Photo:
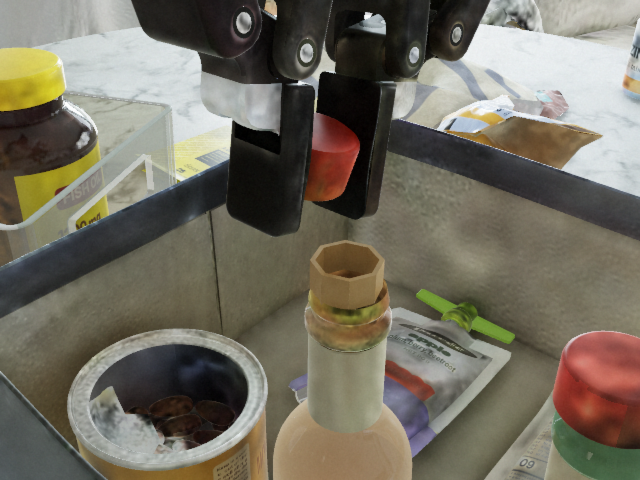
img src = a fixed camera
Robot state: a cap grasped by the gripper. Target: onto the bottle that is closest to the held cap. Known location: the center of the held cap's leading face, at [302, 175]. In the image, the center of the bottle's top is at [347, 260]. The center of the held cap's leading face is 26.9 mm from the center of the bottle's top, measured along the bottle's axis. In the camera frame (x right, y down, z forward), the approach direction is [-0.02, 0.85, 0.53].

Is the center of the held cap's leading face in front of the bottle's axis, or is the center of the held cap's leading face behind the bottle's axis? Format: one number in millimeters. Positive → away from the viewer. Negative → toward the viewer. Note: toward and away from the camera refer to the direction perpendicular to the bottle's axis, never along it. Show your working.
Leading end at [302, 175], bottle at [347, 260]
Gap along the axis ≈ 26.9 mm
Pushed straight on, it lands at [301, 260]
Its miss has a component of 1.0 px toward the viewer
Scale that way ≈ 1.95 px/mm
Offset = 1.0 / 1.95 = 0.5 mm
Answer: -0.5

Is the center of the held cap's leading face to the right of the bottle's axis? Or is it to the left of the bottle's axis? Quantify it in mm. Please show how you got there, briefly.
Leading end at [302, 175], bottle at [347, 260]
Gap along the axis ≈ 26.9 mm
Pushed straight on, it lands at [301, 260]
Its miss has a component of 45.4 px to the left
Scale that way ≈ 3.52 px/mm
Offset = 45.4 / 3.52 = 12.9 mm
Answer: 12.9 mm left

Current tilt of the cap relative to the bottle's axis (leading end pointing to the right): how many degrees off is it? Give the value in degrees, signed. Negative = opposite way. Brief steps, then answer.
Leading end at [302, 175]
10 mm back along its center line: [312, 142]
If it were straight, that would be at [302, 141]
The difference has a component of 10.2 px to the right
At about 3.88 px/mm, that's 10.2 / 3.88 = 2.6 mm
Its rear end leans asin(2.6 / 10) = 15° that way, so its leading end points to the left
Answer: -15

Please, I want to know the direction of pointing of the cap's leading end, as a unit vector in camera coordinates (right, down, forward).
[-0.28, 0.81, 0.52]

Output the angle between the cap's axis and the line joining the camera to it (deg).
63

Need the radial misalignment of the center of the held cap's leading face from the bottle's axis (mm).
12.9
